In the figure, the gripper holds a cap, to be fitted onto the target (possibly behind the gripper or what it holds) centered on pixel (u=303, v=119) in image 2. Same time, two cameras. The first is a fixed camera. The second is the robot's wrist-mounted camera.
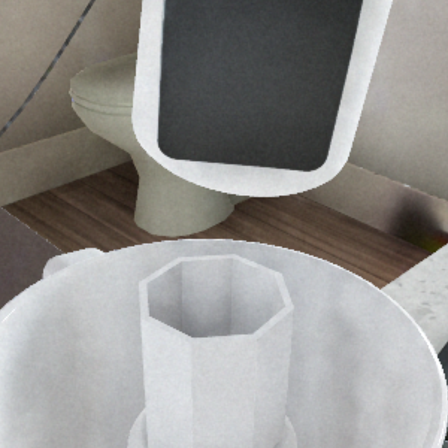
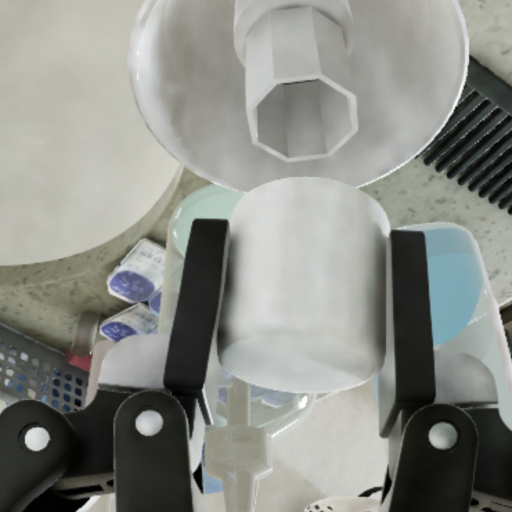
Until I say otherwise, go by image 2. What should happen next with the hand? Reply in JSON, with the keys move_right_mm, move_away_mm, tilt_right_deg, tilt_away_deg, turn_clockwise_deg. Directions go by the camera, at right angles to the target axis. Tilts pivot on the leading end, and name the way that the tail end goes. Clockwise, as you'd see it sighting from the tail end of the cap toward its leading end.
{"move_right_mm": 0.8, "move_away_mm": -3.8, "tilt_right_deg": 8, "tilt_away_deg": -6, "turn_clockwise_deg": 0}
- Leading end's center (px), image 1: (240, 139)
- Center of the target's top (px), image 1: (214, 294)
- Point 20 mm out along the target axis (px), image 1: (215, 196)
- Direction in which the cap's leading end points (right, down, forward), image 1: [-0.15, 0.77, 0.62]
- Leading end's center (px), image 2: (310, 221)
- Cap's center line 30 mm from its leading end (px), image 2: (300, 346)
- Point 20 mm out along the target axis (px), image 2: (309, 176)
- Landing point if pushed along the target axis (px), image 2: (301, 131)
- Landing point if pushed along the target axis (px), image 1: (235, 296)
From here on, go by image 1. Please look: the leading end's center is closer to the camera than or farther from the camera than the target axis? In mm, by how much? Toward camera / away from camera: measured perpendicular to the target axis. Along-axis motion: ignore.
0 mm
